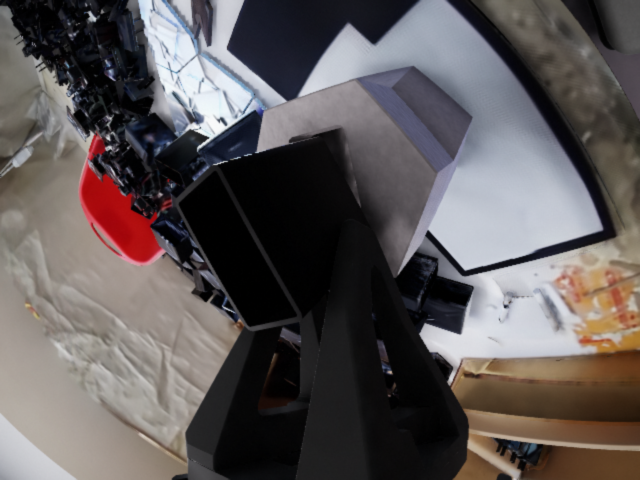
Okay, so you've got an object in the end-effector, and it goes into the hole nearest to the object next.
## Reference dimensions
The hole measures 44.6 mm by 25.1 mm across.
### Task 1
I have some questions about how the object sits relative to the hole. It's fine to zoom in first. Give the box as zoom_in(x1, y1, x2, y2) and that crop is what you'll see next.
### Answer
zoom_in(140, 90, 380, 330)
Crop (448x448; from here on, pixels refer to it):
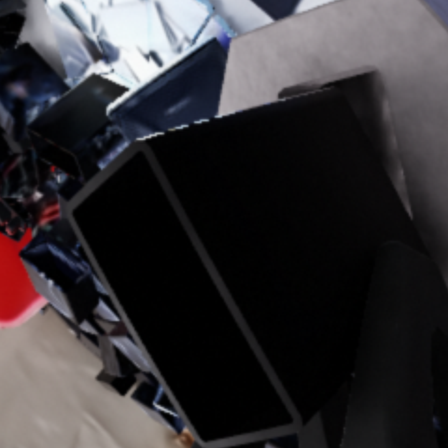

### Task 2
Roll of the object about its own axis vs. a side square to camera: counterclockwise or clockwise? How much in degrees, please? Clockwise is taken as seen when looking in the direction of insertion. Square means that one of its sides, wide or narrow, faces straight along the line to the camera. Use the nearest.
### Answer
clockwise, 3°

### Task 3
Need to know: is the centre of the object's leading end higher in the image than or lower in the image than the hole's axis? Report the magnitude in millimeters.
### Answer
lower, 3.5 mm

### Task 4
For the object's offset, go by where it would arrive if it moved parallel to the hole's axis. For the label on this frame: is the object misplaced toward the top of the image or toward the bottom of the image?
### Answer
Bottom

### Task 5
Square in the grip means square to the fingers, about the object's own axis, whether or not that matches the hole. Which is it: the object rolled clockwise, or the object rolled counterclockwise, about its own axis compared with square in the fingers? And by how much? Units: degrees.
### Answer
counterclockwise, 5°

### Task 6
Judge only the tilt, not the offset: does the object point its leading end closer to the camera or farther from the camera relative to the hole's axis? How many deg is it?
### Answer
farther, 1°

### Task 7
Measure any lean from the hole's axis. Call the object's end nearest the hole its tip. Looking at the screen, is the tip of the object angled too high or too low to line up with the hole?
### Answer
Too high

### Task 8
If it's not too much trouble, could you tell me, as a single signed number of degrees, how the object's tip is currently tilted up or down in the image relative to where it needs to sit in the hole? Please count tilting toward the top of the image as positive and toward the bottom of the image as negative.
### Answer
+4°

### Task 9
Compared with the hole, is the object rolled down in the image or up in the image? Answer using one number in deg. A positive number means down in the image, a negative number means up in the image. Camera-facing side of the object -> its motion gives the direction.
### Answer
-16
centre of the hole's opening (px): (348, 184)
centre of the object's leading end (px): (347, 203)
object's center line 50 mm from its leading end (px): (177, 308)
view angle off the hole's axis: 32°
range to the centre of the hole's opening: 12.4 cm
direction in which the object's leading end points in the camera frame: [0.48, -0.38, 0.79]
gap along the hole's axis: 3.0 mm
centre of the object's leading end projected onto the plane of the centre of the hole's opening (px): (354, 200)
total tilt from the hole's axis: 4°
